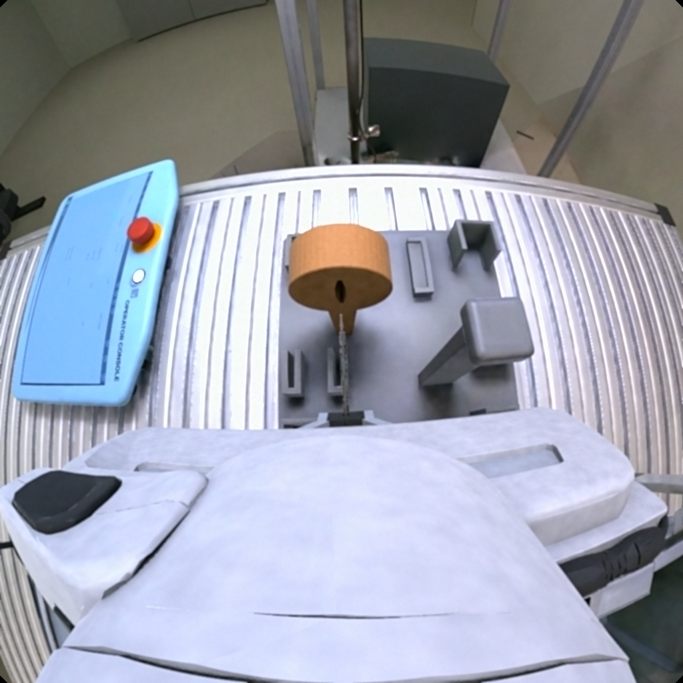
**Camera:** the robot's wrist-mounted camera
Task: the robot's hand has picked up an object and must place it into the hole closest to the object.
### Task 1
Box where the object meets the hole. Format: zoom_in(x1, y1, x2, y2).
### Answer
zoom_in(220, 270, 440, 490)
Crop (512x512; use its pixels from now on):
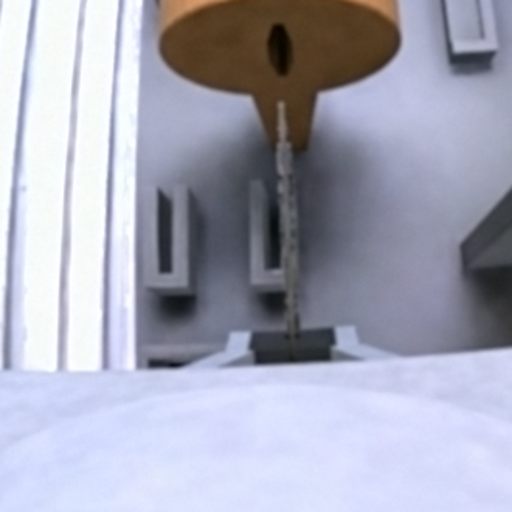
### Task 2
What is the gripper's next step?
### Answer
Shift the object 15 mm toward the viewer. Then slide it straight in.
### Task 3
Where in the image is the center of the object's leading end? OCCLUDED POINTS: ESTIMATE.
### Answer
(283, 122)
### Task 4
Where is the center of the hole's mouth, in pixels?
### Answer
(280, 52)
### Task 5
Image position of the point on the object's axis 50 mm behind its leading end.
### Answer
(293, 305)
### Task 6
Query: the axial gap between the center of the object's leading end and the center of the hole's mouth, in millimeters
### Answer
14 mm
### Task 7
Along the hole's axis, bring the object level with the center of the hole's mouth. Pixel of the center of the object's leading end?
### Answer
(281, 74)
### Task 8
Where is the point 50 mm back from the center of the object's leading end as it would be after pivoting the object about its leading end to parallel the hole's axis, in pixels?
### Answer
(289, 305)
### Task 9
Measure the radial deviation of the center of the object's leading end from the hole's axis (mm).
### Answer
15 mm
